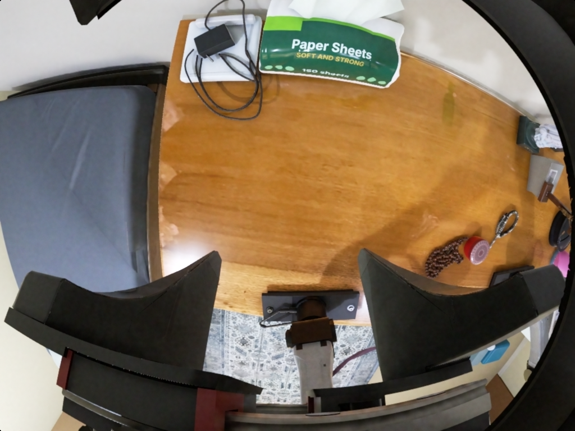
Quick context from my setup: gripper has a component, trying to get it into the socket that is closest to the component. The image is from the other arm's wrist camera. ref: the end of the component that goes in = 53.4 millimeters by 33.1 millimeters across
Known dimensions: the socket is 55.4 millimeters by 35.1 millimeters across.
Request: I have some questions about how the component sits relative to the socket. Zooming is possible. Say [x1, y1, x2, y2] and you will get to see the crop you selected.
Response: [475, 150, 575, 250]
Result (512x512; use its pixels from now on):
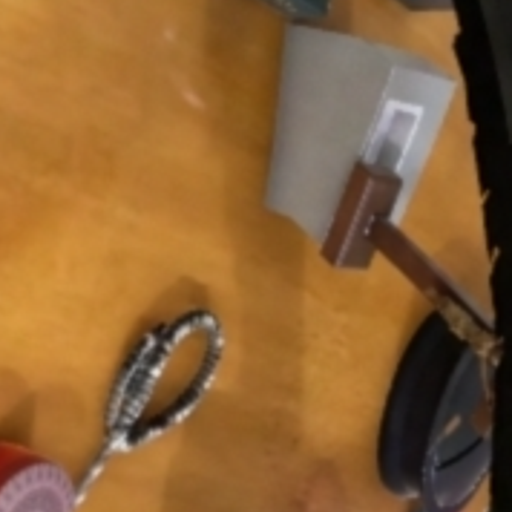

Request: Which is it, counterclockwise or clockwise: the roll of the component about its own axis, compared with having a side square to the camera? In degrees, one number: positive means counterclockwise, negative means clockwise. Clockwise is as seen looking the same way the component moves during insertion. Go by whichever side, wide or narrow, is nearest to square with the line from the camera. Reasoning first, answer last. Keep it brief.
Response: Across its leading end, its midline runs from (335, 256) to (372, 163)
Square to the camera, that would run from (327, 252) to (379, 167)
So it's rolled about 19° counterclockwise
So: 19

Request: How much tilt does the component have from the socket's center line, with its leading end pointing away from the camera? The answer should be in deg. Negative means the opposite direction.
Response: 4

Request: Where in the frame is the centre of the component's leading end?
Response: (353, 210)

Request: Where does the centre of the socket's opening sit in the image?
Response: (383, 159)

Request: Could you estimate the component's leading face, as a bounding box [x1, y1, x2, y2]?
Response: [317, 160, 388, 257]

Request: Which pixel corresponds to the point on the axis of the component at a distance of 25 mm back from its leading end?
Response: (382, 236)

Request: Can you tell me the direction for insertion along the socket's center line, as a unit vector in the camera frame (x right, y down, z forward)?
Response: [0.05, -0.60, 0.80]

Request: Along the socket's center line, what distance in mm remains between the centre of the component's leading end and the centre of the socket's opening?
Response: 3.5 mm

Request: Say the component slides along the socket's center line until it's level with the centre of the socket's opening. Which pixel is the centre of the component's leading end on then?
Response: (349, 206)
